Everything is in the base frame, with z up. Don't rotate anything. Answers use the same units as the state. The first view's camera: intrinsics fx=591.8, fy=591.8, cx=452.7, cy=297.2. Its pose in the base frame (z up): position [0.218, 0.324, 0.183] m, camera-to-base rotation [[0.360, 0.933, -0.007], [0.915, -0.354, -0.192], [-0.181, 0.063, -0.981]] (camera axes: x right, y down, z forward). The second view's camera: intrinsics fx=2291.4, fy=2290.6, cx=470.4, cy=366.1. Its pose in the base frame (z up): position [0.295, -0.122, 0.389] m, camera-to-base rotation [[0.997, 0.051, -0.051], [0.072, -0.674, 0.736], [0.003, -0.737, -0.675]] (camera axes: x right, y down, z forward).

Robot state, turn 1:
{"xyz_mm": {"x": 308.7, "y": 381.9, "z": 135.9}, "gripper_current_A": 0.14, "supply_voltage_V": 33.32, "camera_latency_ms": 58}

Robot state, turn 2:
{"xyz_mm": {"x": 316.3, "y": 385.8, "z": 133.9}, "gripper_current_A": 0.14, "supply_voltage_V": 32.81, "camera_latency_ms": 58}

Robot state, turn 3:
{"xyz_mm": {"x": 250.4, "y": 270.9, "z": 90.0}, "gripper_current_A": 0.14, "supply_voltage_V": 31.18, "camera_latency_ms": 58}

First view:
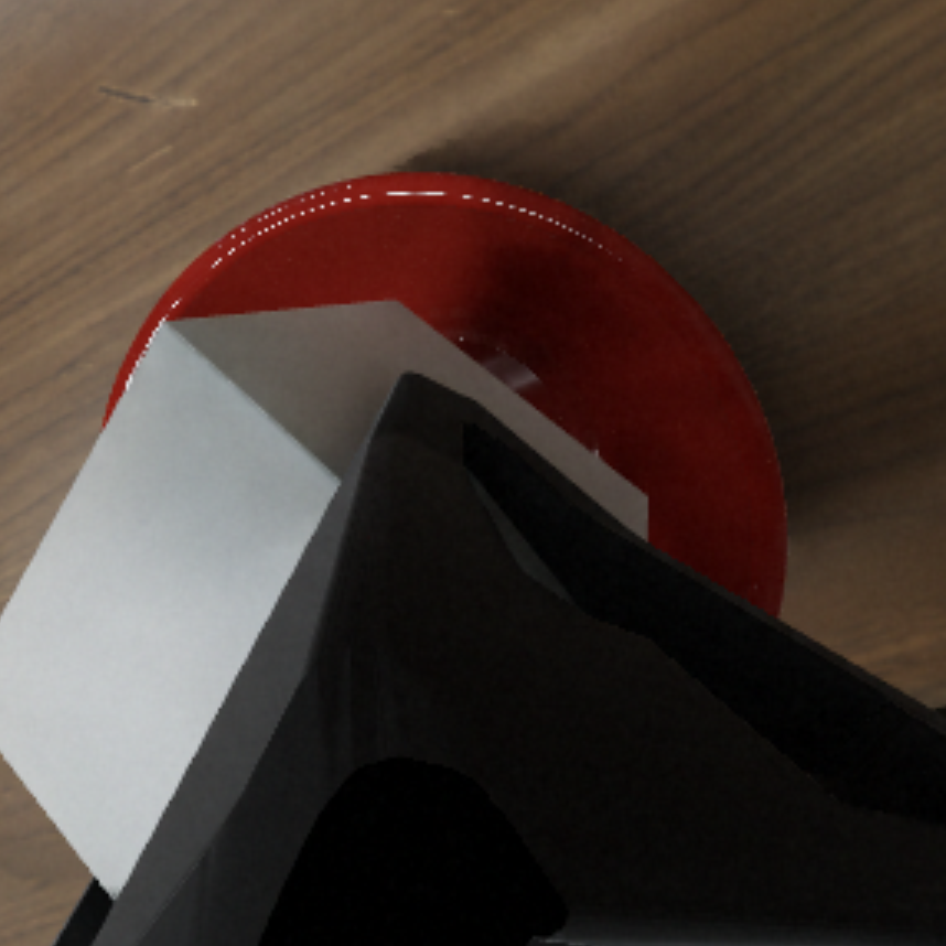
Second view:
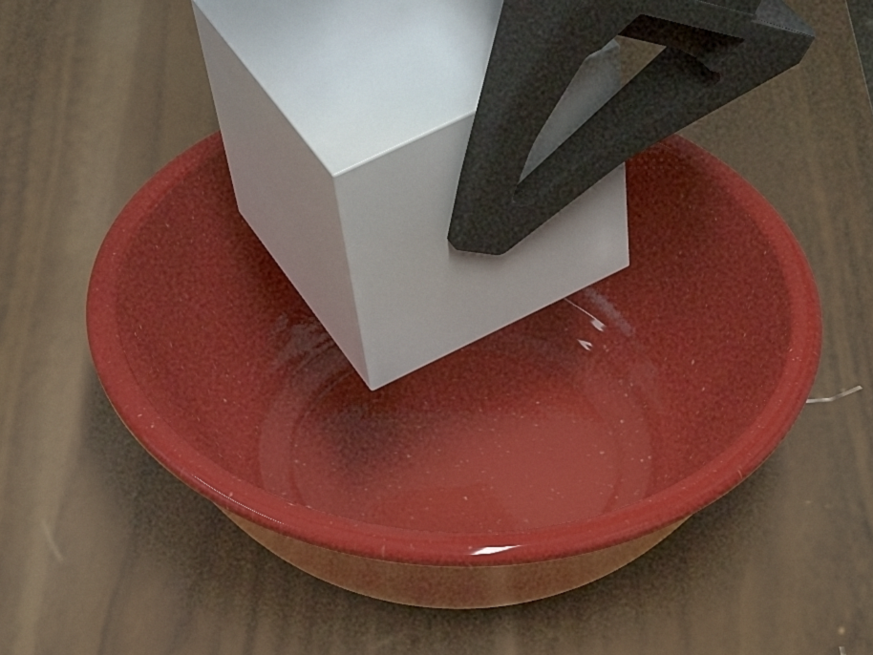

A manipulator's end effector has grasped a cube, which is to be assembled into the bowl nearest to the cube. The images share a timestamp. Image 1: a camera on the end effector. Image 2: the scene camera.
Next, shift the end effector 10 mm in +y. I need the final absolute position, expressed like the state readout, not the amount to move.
{"x": 250.4, "y": 280.9, "z": 90.0}

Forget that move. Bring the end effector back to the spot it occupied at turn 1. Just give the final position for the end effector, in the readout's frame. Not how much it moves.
{"x": 308.7, "y": 381.9, "z": 135.9}

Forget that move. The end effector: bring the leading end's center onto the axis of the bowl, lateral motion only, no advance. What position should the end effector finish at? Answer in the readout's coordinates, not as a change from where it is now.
{"x": 257.0, "y": 261.5, "z": 90.0}
